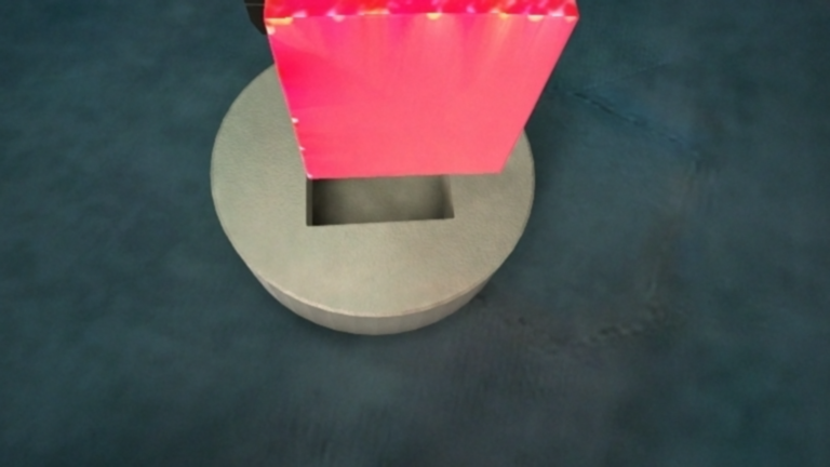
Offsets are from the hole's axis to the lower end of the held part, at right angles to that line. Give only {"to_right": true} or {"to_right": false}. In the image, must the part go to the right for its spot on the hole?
{"to_right": false}
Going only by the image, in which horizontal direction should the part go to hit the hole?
Leftward
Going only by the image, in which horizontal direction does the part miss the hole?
Rightward
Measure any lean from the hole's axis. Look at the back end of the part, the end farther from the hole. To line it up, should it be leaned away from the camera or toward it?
Away
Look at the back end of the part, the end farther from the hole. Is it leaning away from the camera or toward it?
Toward it
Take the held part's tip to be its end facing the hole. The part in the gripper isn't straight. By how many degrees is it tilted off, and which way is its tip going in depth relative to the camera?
2°, tip away from the camera
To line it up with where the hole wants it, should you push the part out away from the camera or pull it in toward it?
Push out
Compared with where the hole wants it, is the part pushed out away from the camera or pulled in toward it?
Pulled in
